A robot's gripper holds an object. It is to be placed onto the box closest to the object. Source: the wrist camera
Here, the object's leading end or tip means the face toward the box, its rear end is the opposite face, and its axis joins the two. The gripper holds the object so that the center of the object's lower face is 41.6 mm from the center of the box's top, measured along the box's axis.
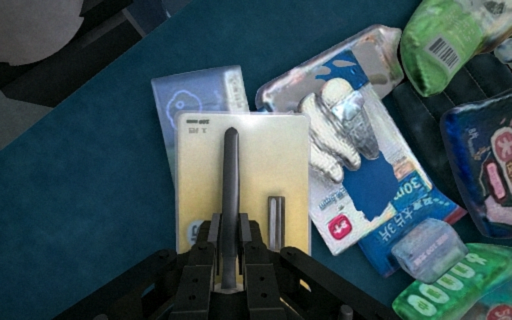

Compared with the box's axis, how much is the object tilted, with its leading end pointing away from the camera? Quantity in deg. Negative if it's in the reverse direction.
4

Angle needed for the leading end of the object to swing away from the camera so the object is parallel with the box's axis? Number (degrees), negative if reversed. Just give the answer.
-4

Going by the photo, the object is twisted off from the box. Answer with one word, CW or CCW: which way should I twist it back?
CCW

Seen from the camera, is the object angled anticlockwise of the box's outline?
No

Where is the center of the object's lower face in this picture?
(244, 243)

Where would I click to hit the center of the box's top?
(227, 228)

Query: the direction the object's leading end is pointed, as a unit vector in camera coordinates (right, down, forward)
[-0.09, 0.01, 1.00]

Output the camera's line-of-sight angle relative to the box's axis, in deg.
18

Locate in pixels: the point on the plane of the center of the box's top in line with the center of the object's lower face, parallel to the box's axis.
(241, 225)

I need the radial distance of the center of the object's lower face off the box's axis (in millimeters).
12
